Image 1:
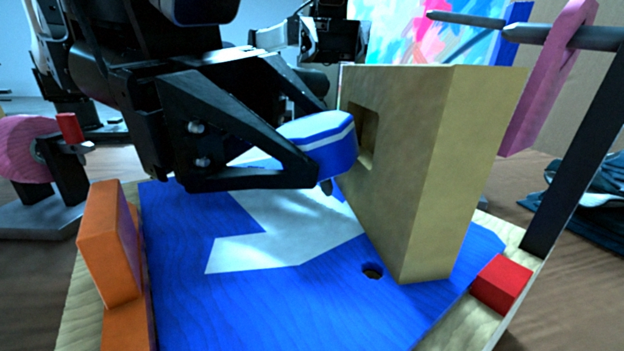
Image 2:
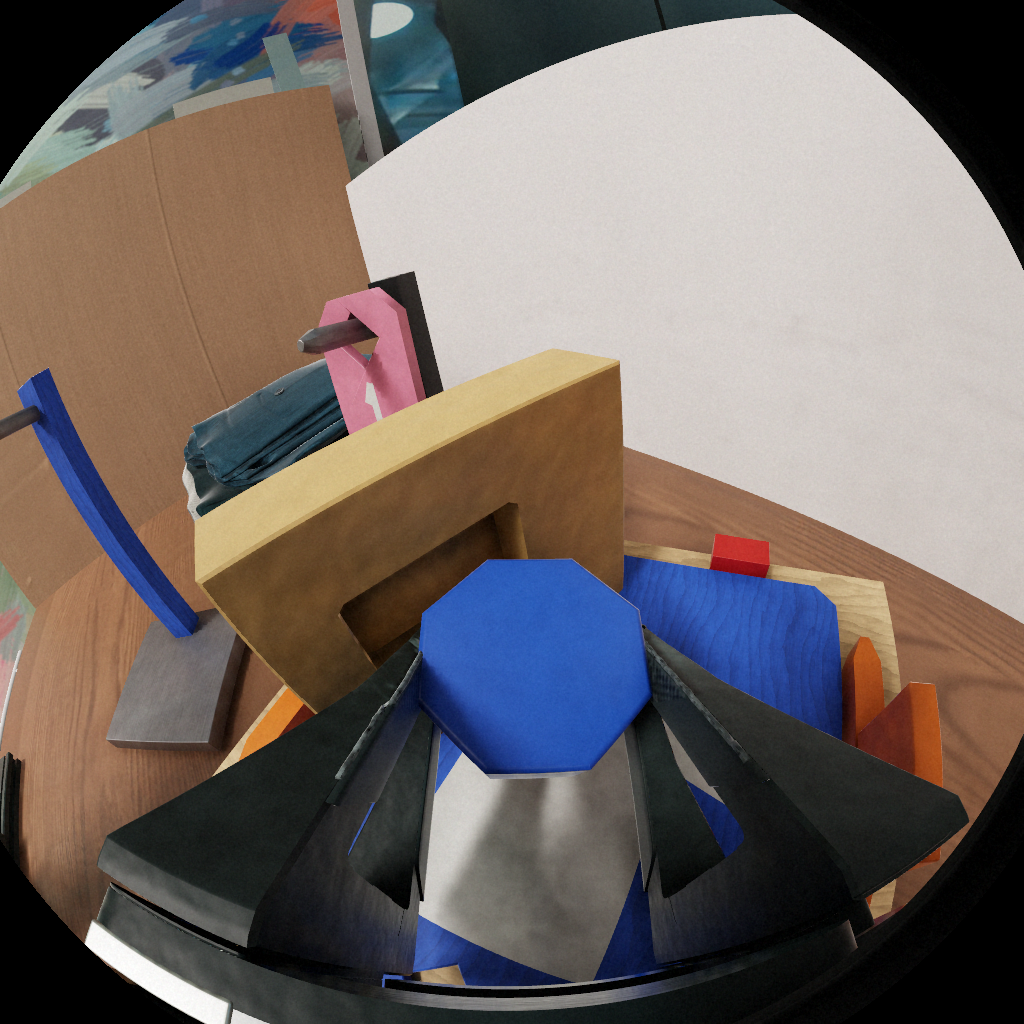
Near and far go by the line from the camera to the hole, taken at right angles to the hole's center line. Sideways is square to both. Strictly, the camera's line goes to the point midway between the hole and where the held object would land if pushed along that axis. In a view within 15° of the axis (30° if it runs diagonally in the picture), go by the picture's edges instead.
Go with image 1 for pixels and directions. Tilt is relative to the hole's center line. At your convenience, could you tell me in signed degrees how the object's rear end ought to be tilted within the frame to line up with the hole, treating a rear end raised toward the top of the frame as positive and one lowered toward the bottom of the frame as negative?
+18°
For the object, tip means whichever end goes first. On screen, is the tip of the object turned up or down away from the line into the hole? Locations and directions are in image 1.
up
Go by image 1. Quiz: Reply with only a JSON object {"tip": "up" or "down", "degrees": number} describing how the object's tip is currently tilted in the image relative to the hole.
{"tip": "up", "degrees": 18}
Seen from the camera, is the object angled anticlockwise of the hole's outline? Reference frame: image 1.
Yes
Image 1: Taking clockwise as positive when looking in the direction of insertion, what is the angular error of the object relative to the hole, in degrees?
-2°
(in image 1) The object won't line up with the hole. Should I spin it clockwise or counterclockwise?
Spin it 2° clockwise.
